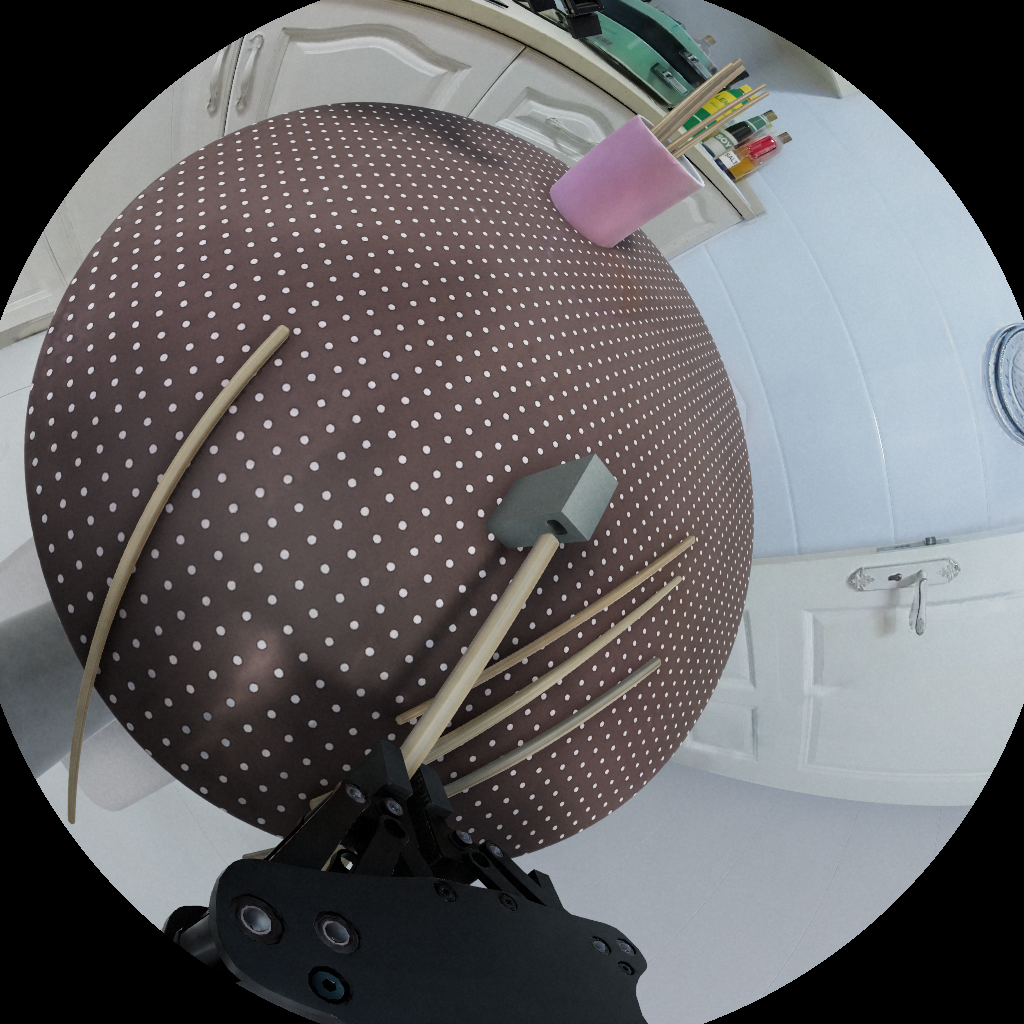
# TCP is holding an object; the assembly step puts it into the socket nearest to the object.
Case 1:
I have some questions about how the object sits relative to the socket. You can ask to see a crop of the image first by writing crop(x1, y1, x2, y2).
crop(470, 490, 600, 620)
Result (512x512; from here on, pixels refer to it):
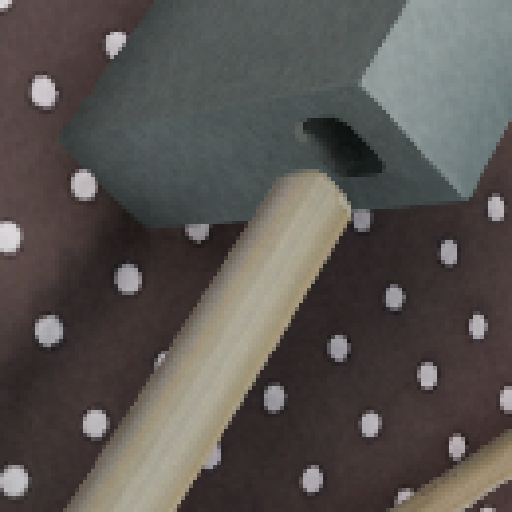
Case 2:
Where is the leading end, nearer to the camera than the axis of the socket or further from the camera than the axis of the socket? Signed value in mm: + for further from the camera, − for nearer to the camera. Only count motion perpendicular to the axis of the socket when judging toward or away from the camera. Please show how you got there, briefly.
Leading end at x=319, y=187, socket at x=337, y=147
Gap along the axis ≈ 6.3 mm
Pushed straight in, it lands at x=350, y=136
Its miss has a component of 16.4 px nearer to the camera
Scale that way ≈ 5.2 px/mm
Offset = 16.4 / 5.2 = 3.2 mm
Final answer: -3.2
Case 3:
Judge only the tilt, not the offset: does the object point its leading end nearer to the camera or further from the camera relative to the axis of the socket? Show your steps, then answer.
If it were straight, the object would be seen about 63° from end-on
It's seen about 56° from end-on
Its tail end leans 63 - 56 = 7° nearer to the camera, so its leading end points further from the camera
Final answer: Further
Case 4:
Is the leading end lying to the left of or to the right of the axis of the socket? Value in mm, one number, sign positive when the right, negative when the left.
0.5
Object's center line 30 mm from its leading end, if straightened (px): x=152, y=462
